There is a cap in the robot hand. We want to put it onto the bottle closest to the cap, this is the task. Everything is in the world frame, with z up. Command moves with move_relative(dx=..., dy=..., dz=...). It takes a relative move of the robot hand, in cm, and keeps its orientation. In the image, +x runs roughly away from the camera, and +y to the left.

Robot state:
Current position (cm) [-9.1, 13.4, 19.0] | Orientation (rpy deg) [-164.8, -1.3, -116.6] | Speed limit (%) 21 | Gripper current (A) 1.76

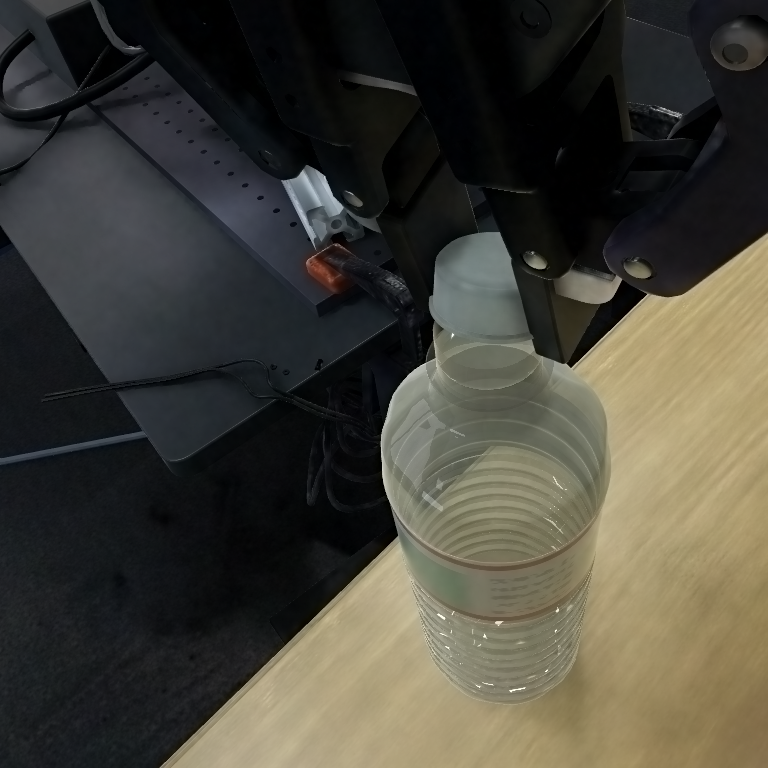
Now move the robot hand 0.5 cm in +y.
move_relative(dx=0.0, dy=0.5, dz=0.0)
